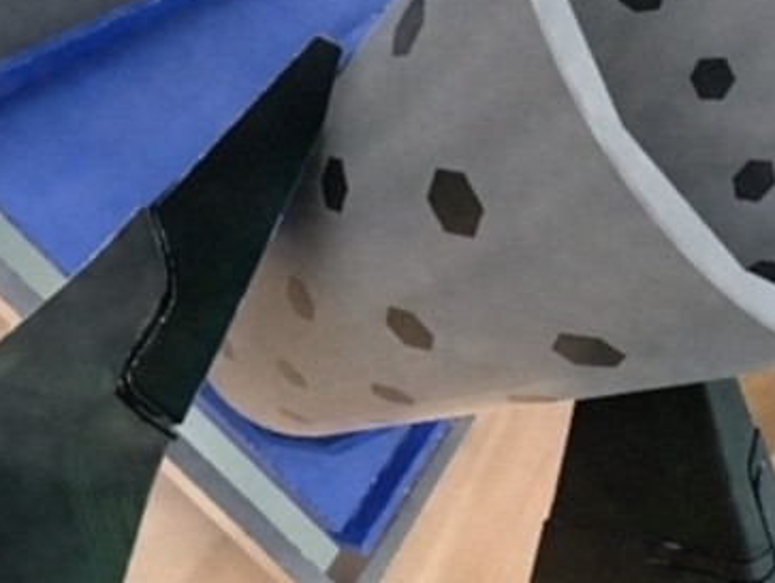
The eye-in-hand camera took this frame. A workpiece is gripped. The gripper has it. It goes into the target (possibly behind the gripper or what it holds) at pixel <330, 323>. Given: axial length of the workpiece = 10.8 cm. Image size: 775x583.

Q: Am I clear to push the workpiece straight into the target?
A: No. Shift the workpiece 7 mm toward the bottom of the picture and 14 mm to the far side. Then guide it straight in.
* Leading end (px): (317, 299)
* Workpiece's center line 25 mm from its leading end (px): (365, 271)
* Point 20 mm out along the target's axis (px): (361, 309)
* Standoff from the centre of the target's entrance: 30 mm
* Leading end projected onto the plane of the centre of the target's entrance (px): (275, 322)
